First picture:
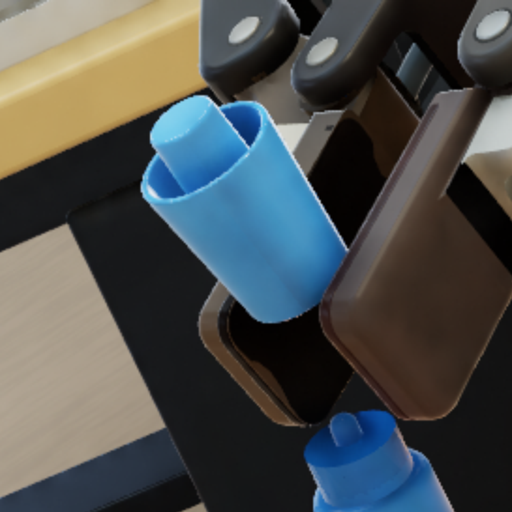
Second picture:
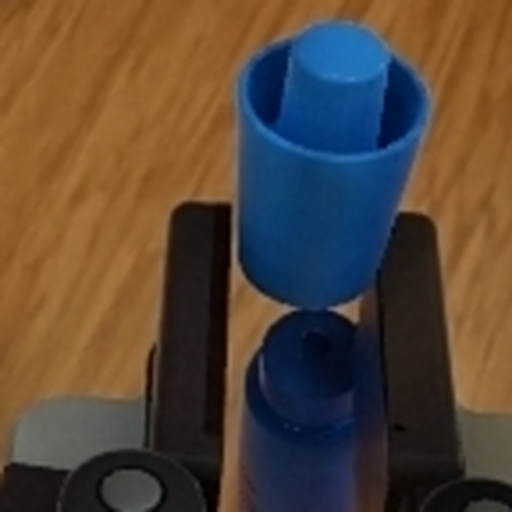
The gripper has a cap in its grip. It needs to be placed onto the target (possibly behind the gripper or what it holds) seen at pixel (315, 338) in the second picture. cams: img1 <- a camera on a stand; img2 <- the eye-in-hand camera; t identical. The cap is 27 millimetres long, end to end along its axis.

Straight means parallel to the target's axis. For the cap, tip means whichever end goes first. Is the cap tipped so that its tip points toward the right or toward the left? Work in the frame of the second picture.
Its tip points toward the left.

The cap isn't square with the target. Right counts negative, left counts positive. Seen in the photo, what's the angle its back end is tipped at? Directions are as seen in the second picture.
-3°

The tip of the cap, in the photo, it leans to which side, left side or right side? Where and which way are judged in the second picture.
left

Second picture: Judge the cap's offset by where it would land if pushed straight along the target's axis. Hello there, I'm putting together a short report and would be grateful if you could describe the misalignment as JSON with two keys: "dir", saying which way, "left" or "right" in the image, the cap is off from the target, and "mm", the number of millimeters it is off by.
{"dir": "left", "mm": 1.7}

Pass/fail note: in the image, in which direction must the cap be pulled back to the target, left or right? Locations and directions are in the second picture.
Right

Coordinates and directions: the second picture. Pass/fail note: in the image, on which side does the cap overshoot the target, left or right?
Left

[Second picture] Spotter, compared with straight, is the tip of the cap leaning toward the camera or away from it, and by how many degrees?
Toward the camera, 11°

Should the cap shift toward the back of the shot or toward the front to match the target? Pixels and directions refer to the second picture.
Toward the back
